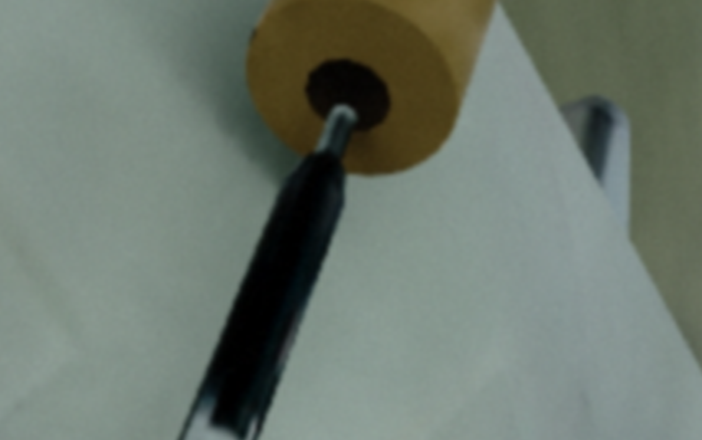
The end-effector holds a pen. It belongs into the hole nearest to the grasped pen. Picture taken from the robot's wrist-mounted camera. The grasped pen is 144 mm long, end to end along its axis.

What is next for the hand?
It's lined up and straight, so push it straight in.
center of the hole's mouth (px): (347, 97)
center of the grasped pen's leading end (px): (343, 116)
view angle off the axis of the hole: 46°
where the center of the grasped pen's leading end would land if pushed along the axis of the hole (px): (347, 106)
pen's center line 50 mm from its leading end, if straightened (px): (236, 380)
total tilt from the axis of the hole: 1°
